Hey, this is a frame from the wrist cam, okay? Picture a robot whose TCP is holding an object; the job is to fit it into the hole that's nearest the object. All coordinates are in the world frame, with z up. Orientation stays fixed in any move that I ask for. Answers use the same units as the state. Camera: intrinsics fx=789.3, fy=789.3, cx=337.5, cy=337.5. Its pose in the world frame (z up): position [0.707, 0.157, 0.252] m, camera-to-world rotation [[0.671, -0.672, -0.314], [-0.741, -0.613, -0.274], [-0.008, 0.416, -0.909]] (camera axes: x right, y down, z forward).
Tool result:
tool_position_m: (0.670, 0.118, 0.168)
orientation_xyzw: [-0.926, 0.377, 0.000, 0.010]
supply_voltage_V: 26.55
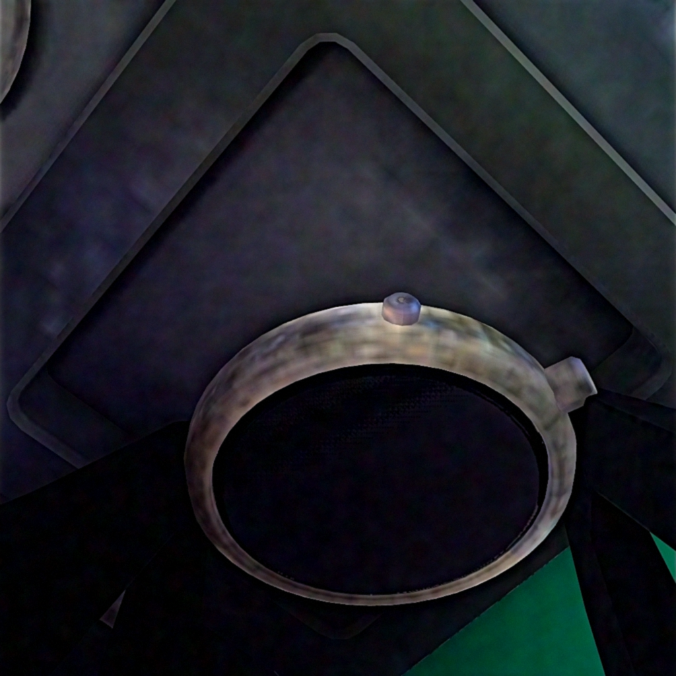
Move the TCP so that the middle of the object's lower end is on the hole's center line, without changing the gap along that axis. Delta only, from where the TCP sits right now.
(-0.001, 0.006, 0.000)
